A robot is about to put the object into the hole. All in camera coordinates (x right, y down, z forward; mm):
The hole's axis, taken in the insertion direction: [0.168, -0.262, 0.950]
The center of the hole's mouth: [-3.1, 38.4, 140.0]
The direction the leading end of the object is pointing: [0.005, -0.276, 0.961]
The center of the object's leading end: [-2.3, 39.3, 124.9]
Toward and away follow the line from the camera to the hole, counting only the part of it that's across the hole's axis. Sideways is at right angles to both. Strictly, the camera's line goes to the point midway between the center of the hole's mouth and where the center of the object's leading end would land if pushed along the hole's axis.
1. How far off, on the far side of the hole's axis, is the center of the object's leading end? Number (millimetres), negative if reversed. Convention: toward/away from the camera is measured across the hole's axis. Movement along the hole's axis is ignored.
-4.0
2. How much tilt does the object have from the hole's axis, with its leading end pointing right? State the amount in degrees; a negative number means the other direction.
-9.1
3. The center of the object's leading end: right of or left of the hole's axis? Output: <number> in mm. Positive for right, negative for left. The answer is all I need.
2.2
